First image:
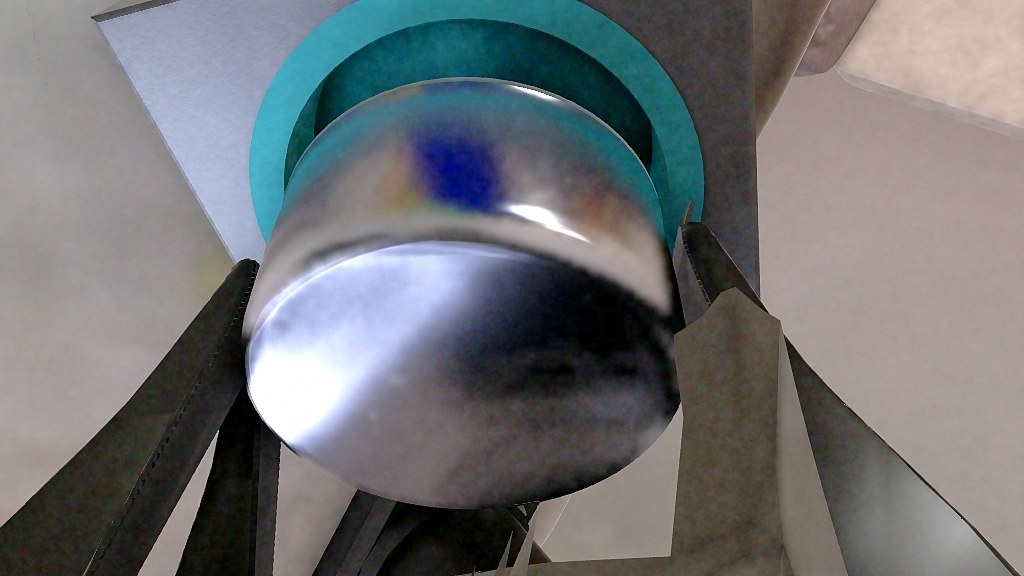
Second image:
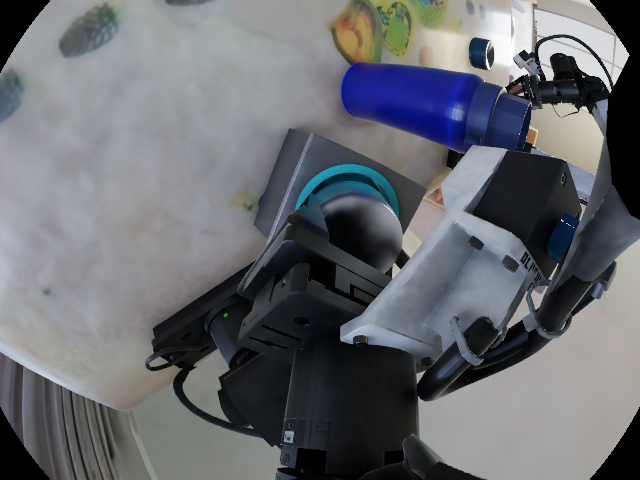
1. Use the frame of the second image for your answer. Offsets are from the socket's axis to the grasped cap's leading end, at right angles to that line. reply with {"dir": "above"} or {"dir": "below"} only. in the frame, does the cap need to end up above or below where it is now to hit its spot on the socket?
{"dir": "above"}

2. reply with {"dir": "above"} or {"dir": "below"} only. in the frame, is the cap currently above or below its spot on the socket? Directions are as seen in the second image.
{"dir": "below"}

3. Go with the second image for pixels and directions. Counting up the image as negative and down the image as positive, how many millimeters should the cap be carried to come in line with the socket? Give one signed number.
-3.0 mm

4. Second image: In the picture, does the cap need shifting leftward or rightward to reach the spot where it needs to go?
It needs shifting rightward.

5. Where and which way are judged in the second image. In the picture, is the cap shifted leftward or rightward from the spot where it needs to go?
It's shifted leftward.

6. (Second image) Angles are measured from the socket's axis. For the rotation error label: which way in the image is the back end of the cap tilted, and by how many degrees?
Left, 2°

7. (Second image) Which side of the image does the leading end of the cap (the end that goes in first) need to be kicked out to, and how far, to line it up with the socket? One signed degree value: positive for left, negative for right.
2°

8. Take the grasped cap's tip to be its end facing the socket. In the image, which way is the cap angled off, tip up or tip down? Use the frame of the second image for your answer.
Tip up
